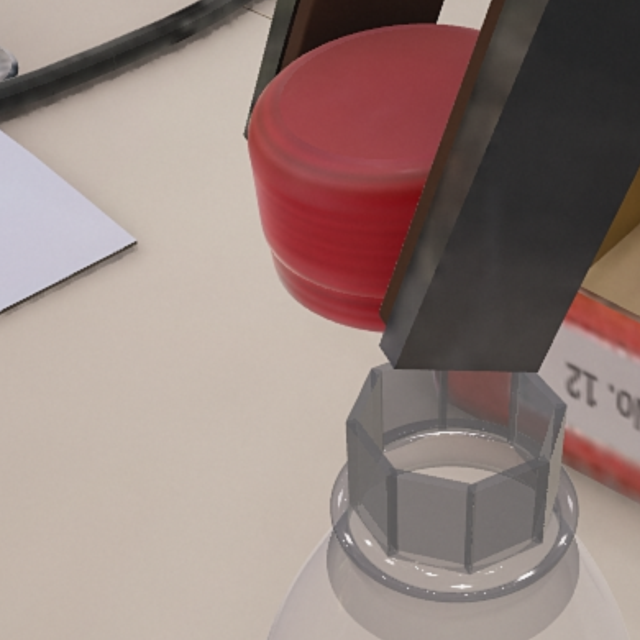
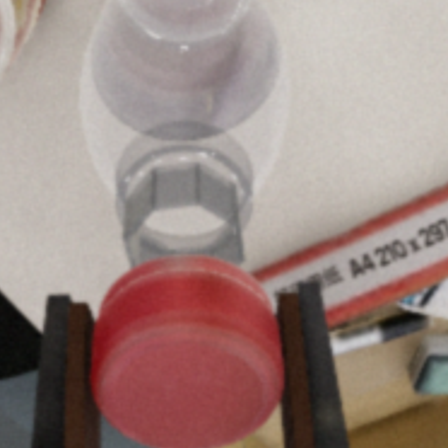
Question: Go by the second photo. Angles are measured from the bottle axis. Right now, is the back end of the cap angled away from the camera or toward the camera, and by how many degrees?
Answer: Toward the camera, 6 degrees
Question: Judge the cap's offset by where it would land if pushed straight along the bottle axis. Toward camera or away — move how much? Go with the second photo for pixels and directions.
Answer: 5.0 mm away from the camera.
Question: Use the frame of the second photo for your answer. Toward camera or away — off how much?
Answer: 5.0 mm toward the camera.
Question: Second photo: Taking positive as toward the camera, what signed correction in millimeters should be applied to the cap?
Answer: -5.0 mm
